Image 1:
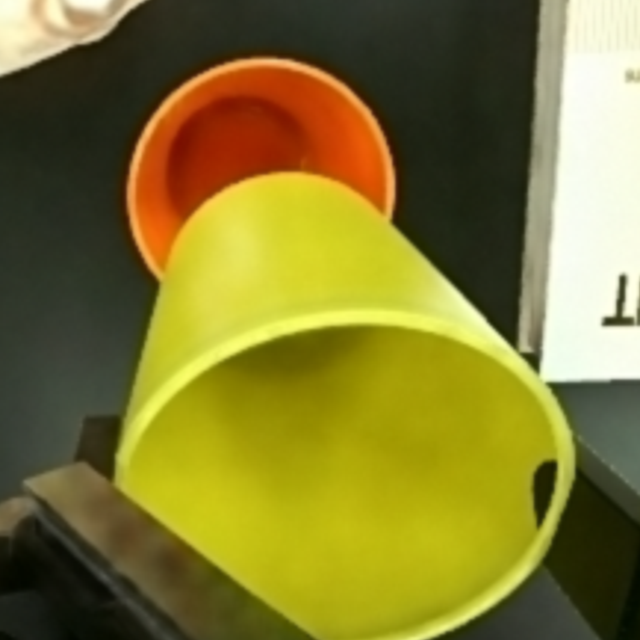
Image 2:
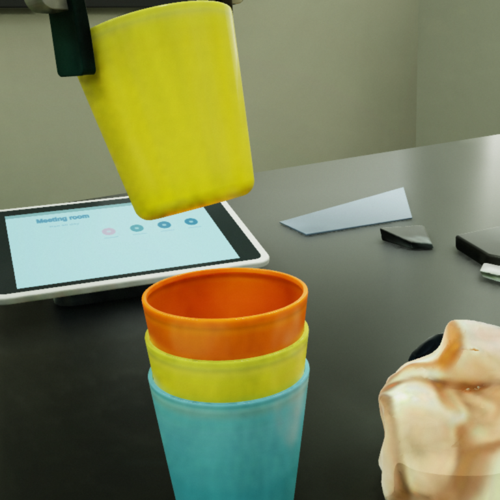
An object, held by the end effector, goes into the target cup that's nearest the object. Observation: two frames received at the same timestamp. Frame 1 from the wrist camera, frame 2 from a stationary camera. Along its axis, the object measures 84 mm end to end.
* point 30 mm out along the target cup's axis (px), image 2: [221, 228]
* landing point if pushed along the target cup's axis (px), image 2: [202, 285]
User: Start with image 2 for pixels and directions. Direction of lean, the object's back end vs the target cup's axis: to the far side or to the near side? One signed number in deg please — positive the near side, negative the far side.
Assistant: -12
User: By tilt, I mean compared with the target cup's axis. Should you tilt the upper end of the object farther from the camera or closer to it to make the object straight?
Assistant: closer
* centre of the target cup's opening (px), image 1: [260, 196]
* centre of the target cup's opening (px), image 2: [225, 290]
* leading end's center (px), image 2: [198, 207]
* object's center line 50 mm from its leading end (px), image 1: [308, 389]
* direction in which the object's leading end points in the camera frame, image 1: [0.02, -0.50, 0.86]
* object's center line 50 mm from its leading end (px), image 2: [169, 103]
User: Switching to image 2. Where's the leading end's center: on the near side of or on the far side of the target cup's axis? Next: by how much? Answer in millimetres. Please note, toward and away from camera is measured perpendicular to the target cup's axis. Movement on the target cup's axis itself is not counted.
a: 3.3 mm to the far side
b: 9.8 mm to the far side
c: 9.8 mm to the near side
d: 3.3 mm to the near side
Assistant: b
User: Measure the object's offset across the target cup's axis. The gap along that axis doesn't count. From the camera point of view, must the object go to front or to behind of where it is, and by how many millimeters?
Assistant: To front, 9.8 mm
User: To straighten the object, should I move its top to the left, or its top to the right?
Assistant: Top to the right
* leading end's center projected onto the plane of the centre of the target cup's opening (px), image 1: [262, 244]
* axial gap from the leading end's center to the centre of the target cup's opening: 38.3 mm
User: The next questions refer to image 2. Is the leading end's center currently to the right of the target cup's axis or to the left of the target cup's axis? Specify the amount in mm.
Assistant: left, 10.4 mm
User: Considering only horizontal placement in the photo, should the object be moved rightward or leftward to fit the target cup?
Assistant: It should be moved rightward.
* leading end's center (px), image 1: [278, 271]
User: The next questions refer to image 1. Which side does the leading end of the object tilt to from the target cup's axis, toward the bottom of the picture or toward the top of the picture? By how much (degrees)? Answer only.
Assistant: up, 17°
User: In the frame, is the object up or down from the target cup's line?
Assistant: It's down from the line in the frame.
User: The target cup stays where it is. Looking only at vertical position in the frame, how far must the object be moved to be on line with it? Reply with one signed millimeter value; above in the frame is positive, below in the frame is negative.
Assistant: +14.3 mm
